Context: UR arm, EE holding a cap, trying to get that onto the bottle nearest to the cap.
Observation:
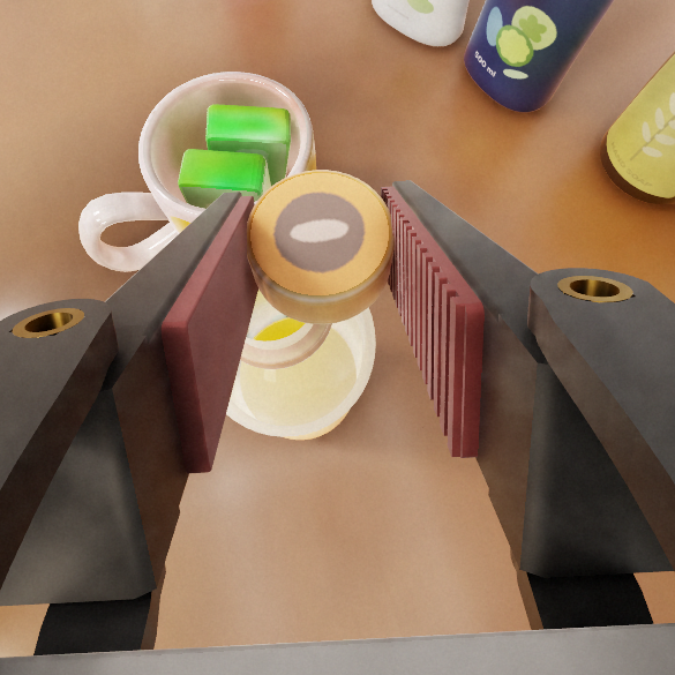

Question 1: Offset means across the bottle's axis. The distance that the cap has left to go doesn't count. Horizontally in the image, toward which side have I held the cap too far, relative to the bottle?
The right.
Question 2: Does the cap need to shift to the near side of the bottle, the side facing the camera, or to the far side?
near
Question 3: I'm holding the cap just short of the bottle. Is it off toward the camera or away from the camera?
It's off away from the camera.
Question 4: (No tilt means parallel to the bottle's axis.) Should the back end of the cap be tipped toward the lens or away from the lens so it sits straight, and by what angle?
Toward the lens, 4.6°
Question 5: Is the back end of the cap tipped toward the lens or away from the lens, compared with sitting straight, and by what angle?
Away from the lens, 4.6°
